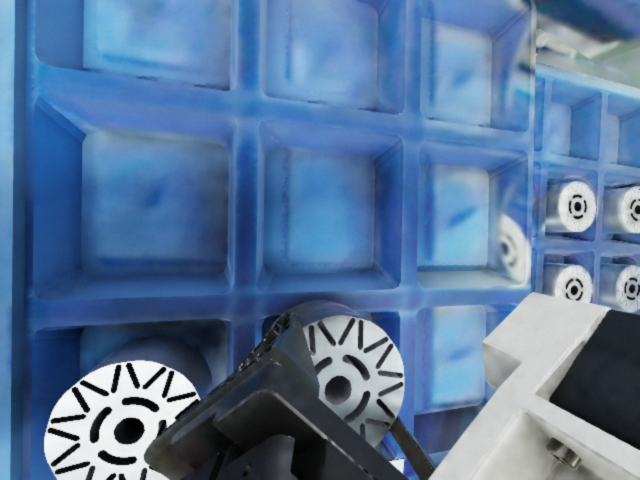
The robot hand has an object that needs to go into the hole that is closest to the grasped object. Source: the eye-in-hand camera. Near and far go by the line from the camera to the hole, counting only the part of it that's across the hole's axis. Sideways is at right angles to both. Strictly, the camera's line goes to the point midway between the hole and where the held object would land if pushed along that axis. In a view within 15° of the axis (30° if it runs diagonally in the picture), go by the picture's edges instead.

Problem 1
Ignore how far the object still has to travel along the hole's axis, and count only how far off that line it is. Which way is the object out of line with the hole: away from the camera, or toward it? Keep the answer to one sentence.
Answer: It is out of line toward the camera.
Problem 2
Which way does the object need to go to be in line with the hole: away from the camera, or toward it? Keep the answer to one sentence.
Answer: It needs to go away from the camera.
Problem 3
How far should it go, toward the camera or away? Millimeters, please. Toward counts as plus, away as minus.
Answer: -27.6 mm
